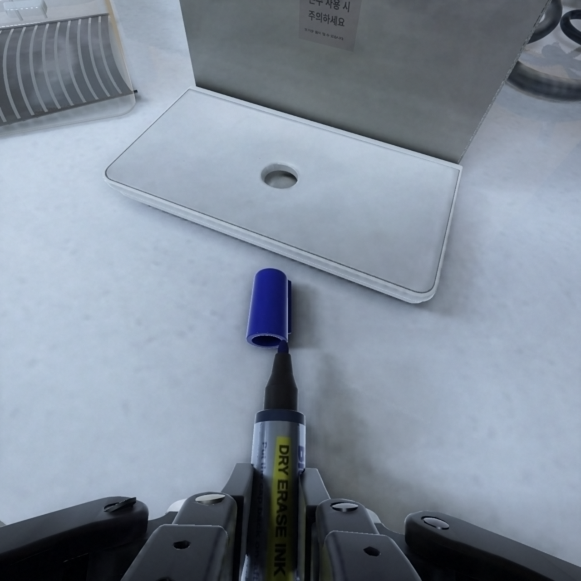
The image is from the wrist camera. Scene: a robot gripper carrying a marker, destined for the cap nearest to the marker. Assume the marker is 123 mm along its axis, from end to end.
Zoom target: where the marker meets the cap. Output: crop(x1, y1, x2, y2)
crop(230, 300, 340, 410)
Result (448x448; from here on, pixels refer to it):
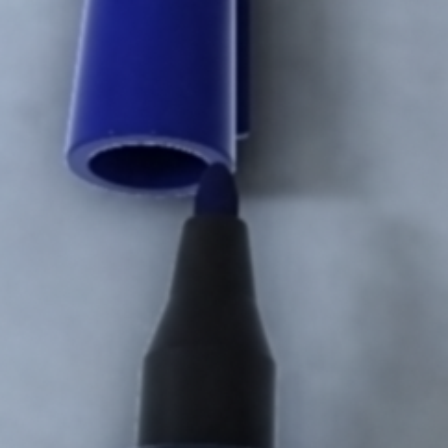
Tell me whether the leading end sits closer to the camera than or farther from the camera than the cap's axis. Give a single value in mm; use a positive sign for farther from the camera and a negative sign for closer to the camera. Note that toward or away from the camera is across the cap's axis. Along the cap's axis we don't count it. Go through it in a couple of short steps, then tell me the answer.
Leading end at (218, 162), cap at (149, 167)
Gap along the axis ≈ 2.8 mm
Pushed straight in, it lands at (219, 137)
Its miss has a component of 33.3 px closer to the camera
Scale that way ≈ 3.55 px/mm
Offset = 33.3 / 3.55 = 9.4 mm
So: -9.4
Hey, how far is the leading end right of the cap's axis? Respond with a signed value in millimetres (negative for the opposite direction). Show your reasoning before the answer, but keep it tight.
Leading end at (218, 162), cap at (149, 167)
Gap along the axis ≈ 2.8 mm
Pushed straight in, it lands at (219, 137)
Its miss has a component of 67.9 px right
Scale that way ≈ 9.38 px/mm
Offset = 67.9 / 9.38 = 7.2 mm
So: +7.2
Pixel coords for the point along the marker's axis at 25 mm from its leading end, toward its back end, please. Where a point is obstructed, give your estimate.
(207, 409)
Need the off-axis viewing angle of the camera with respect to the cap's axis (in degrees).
69°
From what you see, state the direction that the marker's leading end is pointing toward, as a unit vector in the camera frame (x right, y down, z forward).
[0.03, -0.84, 0.54]
